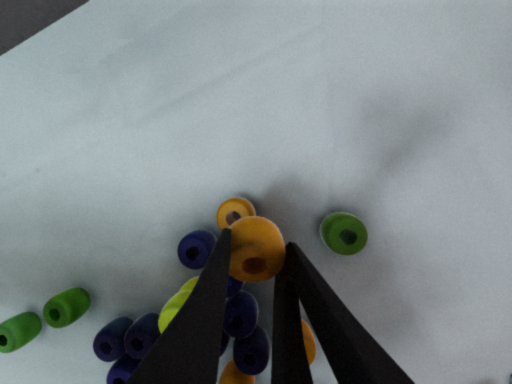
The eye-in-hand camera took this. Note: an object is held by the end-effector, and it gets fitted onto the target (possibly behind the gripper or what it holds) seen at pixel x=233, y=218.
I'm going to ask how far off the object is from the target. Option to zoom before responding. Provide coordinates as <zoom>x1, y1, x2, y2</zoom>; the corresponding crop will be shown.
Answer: <zoom>170, 140, 330, 300</zoom>
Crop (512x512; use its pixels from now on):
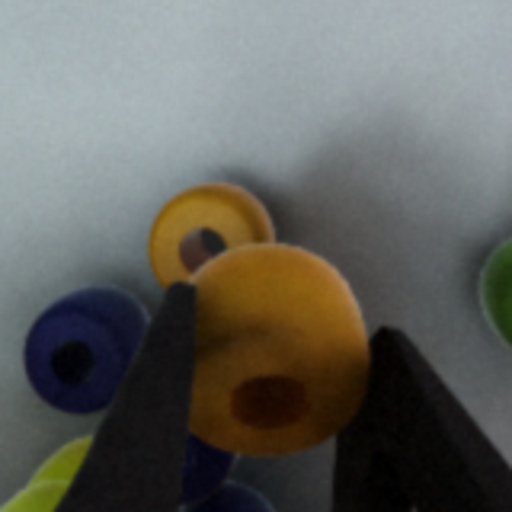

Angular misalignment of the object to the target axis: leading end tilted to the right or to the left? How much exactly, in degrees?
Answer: 8° left

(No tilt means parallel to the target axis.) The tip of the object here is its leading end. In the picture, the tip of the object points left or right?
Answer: left

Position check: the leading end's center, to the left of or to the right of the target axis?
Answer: Right

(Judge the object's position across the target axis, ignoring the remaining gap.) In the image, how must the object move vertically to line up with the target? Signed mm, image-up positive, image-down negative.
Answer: +1.6 mm

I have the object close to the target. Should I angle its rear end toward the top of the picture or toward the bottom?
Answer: Top

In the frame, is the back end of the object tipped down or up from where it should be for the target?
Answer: down
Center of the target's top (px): (203, 252)
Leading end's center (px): (265, 302)
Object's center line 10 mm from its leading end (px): (267, 351)
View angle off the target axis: 18°
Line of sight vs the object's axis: 44°
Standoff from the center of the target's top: 28.7 mm
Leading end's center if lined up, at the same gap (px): (160, 289)
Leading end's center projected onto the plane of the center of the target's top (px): (282, 261)
